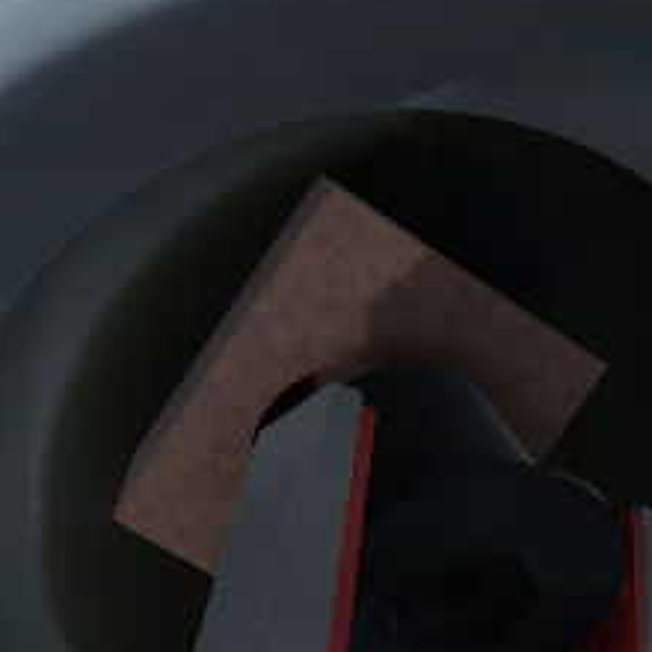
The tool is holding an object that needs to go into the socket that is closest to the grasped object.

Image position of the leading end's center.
(400, 441)
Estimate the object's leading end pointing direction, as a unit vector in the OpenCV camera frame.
[-0.24, -0.30, 0.92]
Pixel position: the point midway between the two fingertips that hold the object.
(472, 479)
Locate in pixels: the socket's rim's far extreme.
(391, 546)
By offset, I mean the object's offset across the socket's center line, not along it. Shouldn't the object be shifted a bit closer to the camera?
No
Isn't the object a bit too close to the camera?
Yes
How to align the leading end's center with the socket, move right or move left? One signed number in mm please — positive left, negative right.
9.9
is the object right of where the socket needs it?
yes
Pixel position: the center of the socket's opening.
(355, 463)
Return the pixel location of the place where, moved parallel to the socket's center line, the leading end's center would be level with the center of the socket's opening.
(393, 428)
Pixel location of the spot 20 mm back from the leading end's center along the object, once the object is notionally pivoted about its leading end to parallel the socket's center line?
(421, 482)
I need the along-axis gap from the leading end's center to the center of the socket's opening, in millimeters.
7.0
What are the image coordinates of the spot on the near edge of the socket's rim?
(317, 370)
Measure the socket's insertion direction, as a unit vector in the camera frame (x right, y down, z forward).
[-0.20, -0.05, 0.98]
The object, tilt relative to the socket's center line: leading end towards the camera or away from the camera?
towards
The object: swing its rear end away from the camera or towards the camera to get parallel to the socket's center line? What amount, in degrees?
15.1 degrees towards
